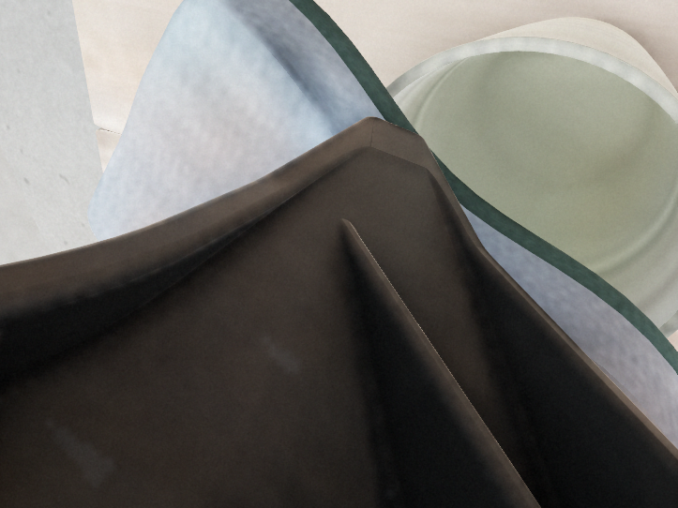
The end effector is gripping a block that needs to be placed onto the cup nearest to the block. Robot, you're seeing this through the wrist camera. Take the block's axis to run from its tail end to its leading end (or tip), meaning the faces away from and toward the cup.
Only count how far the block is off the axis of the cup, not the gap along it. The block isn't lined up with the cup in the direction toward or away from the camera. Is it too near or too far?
Too far
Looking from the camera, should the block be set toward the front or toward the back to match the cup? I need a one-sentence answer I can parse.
It should be set toward the front.
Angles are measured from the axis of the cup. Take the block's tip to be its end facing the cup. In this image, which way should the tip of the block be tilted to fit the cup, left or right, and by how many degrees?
Left, 3.8 degrees
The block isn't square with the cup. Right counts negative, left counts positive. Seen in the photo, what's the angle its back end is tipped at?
3.8°
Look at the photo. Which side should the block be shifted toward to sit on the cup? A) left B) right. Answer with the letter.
B
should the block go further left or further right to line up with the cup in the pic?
further right
